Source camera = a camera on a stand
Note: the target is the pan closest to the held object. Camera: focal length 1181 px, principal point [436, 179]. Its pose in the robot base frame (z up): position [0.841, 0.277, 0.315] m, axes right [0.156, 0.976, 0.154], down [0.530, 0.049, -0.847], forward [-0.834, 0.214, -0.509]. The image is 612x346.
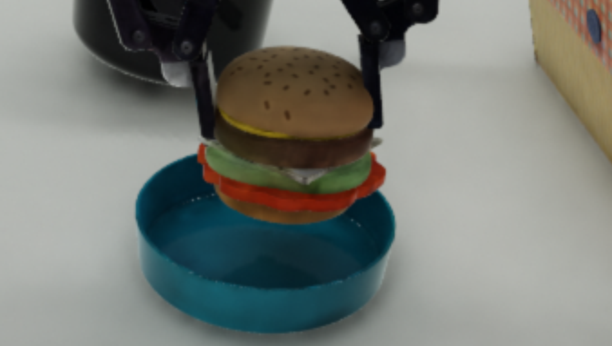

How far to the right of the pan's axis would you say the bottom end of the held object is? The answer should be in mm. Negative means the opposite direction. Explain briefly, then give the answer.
Leading end at [283, 194], pan at [268, 212]
Gap along the axis ≈ 8.8 mm
Pushed straight in, it lands at [281, 210]
Its miss has a component of 13.6 px right
Scale that way ≈ 2.28 px/mm
Offset = 13.6 / 2.28 = 6.0 mm
So: 6.0

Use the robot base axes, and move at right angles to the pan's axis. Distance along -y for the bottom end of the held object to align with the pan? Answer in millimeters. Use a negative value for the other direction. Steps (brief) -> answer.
Move right ≈ -6.0 mm, along [0.10, 1.00, 0.00]
Move to the far side ≈ -2.3 mm, along [-1.00, 0.10, 0.00]
y: -6.0 × 1.0 + -2.3 × 0.1 = -6.2 mm
So: 6.2

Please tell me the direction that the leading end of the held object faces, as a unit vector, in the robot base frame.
[0.09, -0.01, -1.00]

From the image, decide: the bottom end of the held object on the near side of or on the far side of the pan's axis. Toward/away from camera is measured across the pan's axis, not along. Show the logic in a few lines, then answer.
Leading end at [283, 194], pan at [268, 212]
Gap along the axis ≈ 8.8 mm
Pushed straight in, it lands at [281, 210]
Its miss has a component of 2.9 px to the far side
Scale that way ≈ 1.24 px/mm
Offset = 2.9 / 1.24 = 2.3 mm
So: far side

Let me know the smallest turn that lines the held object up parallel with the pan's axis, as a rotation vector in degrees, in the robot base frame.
[1, 5, 0]

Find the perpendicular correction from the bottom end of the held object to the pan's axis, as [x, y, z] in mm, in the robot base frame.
[1.7, -6.2, 0.0]

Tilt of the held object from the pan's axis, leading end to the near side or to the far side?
near side

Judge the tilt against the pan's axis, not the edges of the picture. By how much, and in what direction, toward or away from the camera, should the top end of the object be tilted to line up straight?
5° toward the camera
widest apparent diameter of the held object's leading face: 135 px
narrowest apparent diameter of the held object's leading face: 61 px
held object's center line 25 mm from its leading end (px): [289, 143]
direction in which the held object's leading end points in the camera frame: [-0.15, 0.89, 0.43]
